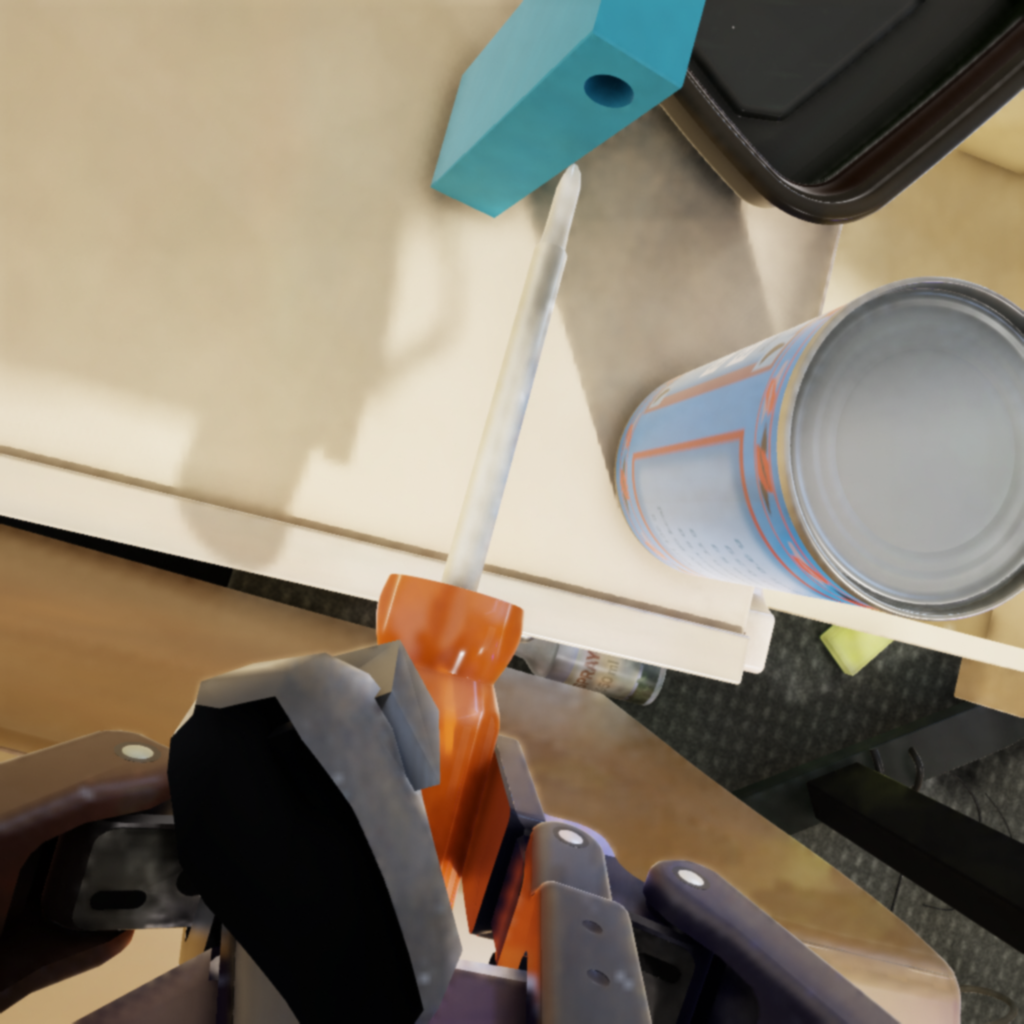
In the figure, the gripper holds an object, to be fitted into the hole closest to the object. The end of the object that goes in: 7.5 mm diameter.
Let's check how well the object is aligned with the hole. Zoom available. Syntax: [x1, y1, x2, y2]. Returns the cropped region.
[410, 30, 770, 390]
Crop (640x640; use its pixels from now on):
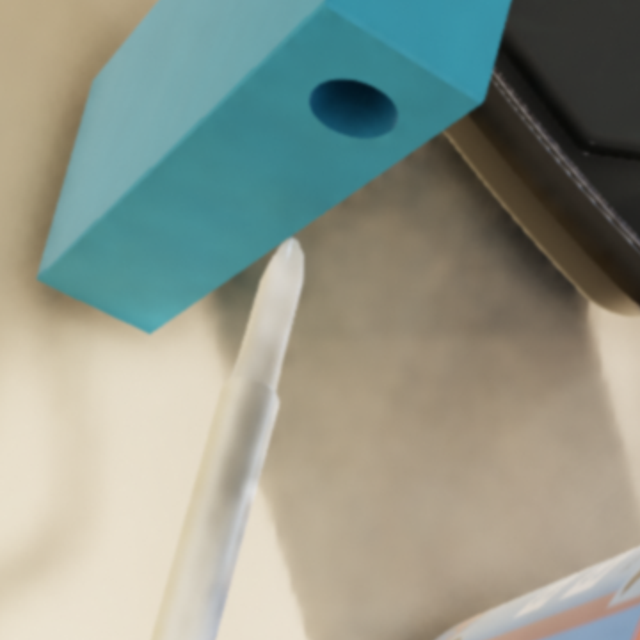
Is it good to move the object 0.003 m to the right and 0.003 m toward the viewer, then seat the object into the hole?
No. That move goes the wrong way. Swing the object's back end 8° away from the viewer, pivoting on its leading end. Move the object 0.003 m to the right and 0.003 m away from the viewer. Then slide it straight in.
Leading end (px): (292, 240)
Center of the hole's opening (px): (353, 109)
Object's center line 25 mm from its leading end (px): (245, 415)
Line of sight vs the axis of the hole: 58°
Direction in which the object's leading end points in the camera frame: [0.25, -0.95, 0.20]
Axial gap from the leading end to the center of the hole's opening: 0.021 m
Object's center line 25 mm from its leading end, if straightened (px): (241, 426)
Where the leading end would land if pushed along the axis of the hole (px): (334, 88)
